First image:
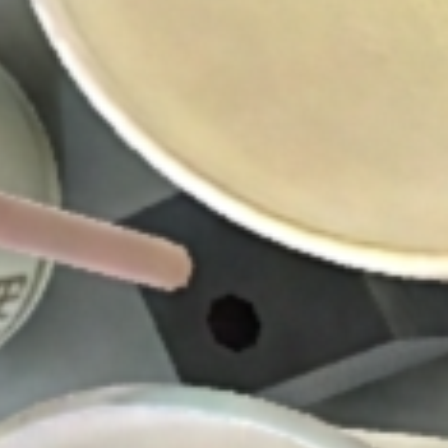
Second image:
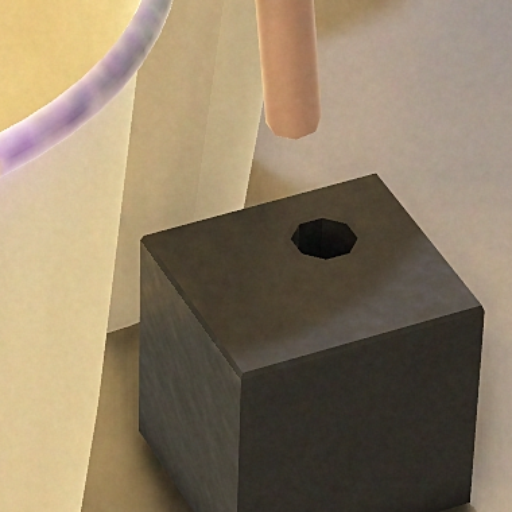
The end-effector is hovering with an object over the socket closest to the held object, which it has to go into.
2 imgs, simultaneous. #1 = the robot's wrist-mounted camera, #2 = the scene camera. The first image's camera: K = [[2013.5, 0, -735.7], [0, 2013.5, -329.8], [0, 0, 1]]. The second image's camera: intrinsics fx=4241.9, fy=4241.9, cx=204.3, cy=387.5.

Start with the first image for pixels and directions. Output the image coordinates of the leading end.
(170, 265)

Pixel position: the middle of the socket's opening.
(233, 322)

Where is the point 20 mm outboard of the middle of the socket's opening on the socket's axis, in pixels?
(145, 326)

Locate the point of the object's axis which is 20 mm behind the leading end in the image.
(88, 243)

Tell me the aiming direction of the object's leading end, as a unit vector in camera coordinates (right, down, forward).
[0.74, 0.31, 0.61]

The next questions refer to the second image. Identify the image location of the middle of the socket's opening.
(324, 238)

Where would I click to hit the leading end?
(294, 121)

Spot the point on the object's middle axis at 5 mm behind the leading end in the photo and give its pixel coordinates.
(291, 86)

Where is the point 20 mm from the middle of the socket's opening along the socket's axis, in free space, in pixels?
(331, 85)

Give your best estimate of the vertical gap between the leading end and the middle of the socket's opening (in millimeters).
21

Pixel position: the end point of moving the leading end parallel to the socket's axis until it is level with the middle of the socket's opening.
(288, 281)

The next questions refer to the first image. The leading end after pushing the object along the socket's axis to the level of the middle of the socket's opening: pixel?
(260, 265)

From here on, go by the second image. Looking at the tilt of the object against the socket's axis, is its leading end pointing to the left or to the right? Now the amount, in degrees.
5 deg right

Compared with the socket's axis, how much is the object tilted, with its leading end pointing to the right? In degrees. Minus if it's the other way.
5

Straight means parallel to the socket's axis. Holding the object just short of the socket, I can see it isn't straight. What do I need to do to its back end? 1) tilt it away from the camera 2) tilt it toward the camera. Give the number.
1

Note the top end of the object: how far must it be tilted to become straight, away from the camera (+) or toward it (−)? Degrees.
8°

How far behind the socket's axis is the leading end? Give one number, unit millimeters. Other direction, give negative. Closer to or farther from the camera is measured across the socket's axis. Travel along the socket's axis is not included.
-7

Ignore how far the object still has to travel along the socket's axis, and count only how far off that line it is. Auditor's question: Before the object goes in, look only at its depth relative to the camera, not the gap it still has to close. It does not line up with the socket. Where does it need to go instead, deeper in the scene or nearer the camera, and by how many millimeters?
Deeper in the scene, 7 mm
